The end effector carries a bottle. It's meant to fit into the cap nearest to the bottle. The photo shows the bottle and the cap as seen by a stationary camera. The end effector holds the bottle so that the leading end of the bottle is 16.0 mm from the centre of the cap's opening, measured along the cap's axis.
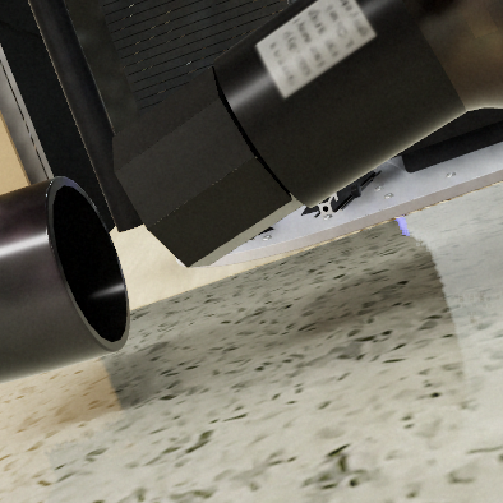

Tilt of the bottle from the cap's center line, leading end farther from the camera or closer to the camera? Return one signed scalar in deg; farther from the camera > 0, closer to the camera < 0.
6
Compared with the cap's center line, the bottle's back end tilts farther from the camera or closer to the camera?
closer
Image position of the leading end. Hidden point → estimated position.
(161, 203)
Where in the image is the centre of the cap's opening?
(91, 264)
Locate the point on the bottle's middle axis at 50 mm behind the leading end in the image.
(406, 37)
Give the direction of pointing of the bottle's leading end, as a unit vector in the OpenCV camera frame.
[-0.82, 0.50, 0.28]
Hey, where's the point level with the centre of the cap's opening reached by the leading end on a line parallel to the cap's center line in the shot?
(79, 229)
